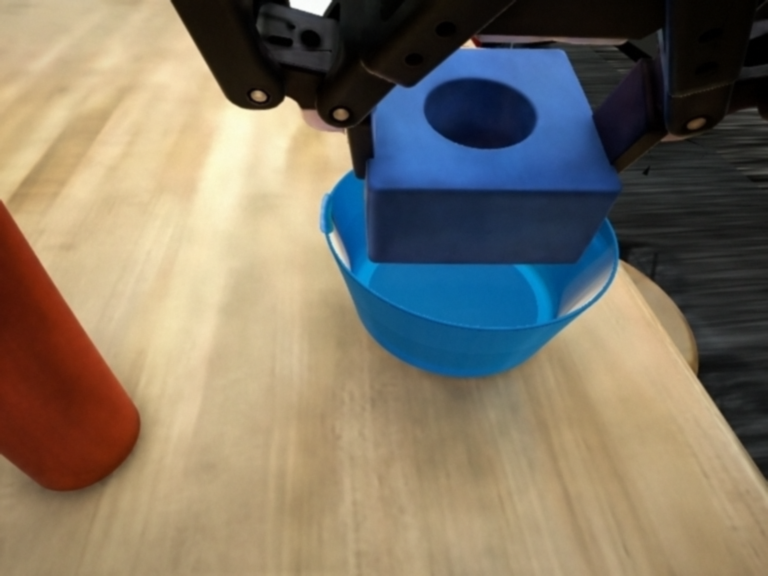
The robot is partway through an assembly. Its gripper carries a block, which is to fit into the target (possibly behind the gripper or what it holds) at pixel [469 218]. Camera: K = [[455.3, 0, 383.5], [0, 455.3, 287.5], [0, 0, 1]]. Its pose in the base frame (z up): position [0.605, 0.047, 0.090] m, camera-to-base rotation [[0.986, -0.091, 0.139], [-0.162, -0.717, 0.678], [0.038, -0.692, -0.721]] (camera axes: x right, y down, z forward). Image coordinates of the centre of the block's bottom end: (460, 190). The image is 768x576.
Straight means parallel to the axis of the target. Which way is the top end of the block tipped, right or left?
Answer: It's tipped right.
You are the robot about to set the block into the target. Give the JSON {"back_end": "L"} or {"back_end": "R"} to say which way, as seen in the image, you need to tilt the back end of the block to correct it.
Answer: {"back_end": "L"}
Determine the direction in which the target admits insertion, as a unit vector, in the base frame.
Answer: [0.00, 0.00, -1.00]
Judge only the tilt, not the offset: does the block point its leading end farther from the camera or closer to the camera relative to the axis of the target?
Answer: farther
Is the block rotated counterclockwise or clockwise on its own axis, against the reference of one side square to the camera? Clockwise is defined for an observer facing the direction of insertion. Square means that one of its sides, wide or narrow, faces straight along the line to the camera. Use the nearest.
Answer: counterclockwise
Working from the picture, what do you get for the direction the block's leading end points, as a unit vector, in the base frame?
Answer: [0.04, 0.16, -0.99]
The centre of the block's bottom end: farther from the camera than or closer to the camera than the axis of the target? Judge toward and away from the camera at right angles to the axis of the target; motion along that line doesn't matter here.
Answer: farther
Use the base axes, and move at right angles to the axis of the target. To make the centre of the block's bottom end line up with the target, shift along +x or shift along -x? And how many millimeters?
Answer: +x, 5 mm
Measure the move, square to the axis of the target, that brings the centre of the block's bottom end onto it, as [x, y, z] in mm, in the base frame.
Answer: [4.6, -3.9, 0.0]
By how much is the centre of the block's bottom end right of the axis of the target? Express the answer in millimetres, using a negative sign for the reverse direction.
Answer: -6
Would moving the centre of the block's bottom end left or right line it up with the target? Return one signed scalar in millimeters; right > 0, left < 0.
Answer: 6
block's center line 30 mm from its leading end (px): (474, 126)
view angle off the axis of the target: 53.7 degrees
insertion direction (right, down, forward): [-0.04, 0.69, 0.72]
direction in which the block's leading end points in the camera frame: [-0.03, 0.56, 0.83]
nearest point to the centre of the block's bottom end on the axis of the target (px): (474, 195)
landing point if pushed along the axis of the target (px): (455, 213)
